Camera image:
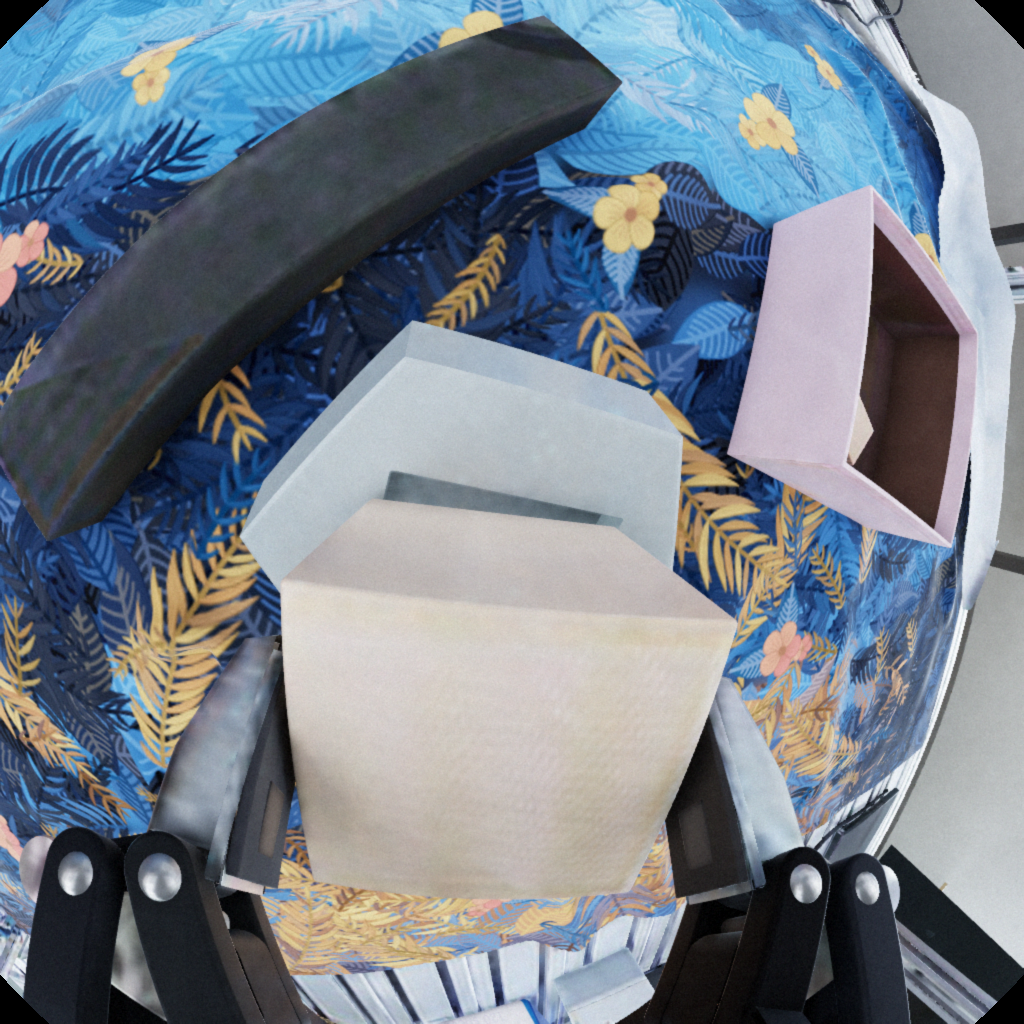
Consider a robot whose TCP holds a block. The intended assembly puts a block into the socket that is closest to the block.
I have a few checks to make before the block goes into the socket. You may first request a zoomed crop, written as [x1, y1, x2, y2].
[200, 410, 760, 970]
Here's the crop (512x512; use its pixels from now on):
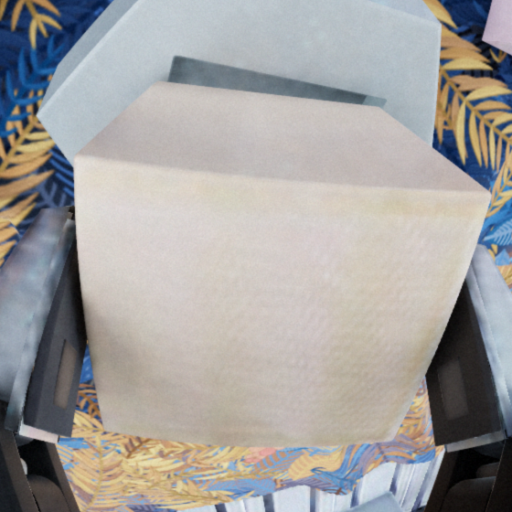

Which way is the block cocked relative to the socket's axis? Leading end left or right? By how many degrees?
0°

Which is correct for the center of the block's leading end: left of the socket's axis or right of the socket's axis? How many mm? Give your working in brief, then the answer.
Leading end at (256, 200), socket at (254, 156)
Gap along the axis ≈ 17.2 mm
Pushed straight in, it lands at (251, 154)
Its miss has a component of 2.6 px left
Scale that way ≈ 3.31 px/mm
Offset = 2.6 / 3.31 = 0.8 mm
Answer: Left, 0.8 mm

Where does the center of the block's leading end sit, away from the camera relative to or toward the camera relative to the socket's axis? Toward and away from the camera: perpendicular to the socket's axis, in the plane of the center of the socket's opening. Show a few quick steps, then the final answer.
Leading end at (256, 200), socket at (254, 156)
Gap along the axis ≈ 17.2 mm
Pushed straight in, it lands at (251, 154)
Its miss has a component of 2.5 px toward the camera
Scale that way ≈ 2.2 px/mm
Offset = 2.5 / 2.2 = 1.1 mm
Answer: Toward

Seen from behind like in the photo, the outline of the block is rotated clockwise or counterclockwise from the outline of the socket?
counterclockwise

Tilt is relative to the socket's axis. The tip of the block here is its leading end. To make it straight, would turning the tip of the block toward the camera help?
Yes

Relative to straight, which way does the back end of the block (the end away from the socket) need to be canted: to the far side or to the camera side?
Far side
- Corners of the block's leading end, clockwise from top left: (155, 80), (379, 106), (340, 291), (148, 276)
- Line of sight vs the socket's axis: 48°
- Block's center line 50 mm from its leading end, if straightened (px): (277, 380)
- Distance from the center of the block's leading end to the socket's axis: 1.4 mm
